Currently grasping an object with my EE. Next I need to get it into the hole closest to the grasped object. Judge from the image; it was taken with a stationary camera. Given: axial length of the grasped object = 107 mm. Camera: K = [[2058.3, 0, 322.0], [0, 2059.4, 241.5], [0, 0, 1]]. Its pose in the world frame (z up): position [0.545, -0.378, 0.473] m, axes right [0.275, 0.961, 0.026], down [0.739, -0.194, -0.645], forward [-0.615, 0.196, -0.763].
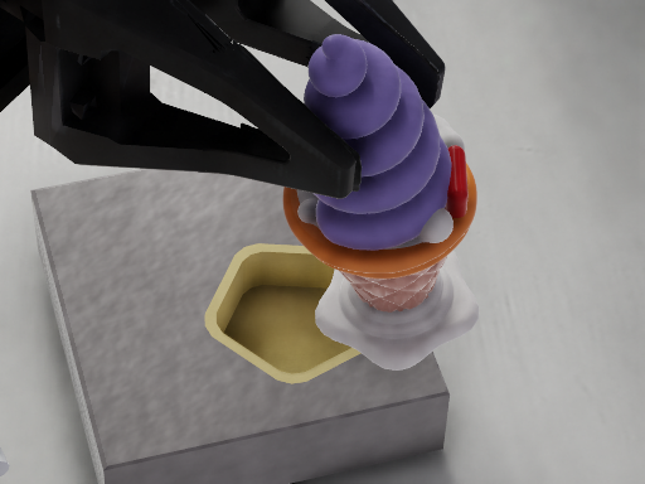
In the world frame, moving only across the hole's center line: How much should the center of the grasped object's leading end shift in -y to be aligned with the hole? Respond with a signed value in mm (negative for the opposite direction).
19.9

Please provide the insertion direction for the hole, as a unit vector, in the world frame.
[0.00, 0.00, -1.00]

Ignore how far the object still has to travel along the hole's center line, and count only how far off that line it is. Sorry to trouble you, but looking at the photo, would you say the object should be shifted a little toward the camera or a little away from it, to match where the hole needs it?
away

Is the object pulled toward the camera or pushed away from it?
pulled

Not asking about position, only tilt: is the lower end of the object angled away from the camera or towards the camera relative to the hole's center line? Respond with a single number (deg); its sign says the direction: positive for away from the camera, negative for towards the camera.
0

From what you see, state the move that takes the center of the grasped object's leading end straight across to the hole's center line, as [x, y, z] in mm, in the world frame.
[-26.3, -19.9, 0.0]
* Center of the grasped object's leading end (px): (397, 304)
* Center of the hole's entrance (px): (294, 307)
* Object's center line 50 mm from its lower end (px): (380, 175)
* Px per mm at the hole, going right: 3.6
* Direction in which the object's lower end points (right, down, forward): [0.11, 0.65, 0.76]
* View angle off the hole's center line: 38°
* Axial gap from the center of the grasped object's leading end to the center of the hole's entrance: 27.1 mm
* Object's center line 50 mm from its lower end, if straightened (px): (408, 176)
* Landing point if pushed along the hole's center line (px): (391, 366)
